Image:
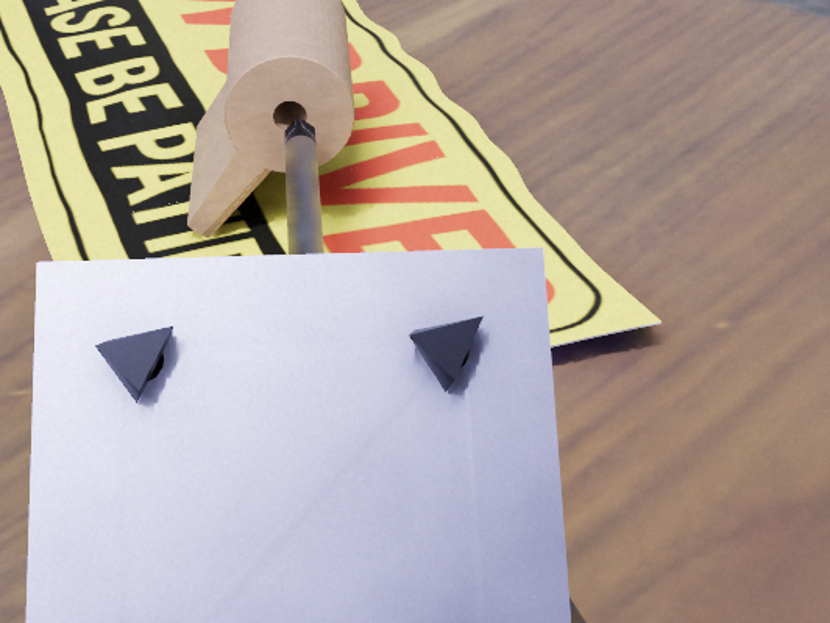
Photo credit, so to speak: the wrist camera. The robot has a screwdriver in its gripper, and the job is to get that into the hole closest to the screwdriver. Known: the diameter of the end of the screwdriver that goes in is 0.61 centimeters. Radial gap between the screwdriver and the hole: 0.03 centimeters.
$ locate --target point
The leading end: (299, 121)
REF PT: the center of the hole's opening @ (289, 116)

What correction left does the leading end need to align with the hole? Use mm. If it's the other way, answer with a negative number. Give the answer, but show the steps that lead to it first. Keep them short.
Leading end at (299, 121), hole at (289, 116)
Gap along the axis ≈ 2.5 mm
Pushed straight in, it lands at (299, 115)
Its miss has a component of 9.2 px right
Scale that way ≈ 5.03 px/mm
Offset = 9.2 / 5.03 = 1.8 mm
So: 1.8

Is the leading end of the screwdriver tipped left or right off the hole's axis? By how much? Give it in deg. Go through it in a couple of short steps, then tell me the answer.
Leading end at (299, 121)
50 mm back along its center line: (304, 235)
If it were straight, that would be at (302, 250)
The difference has a component of 1.9 px right
At about 5.89 px/mm, that's 1.9 / 5.89 = 0.3 mm
Its rear end leans asin(0.3 / 50) = 0° that way
So: 0°

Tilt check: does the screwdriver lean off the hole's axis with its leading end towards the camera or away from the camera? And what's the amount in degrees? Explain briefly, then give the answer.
If it were straight, the screwdriver would be seen about 26° from end-on
It's seen about 23° from end-on
Its rear end leans 26 - 23 = 3° towards the camera, so its leading end points away from the camera
So: 3° away
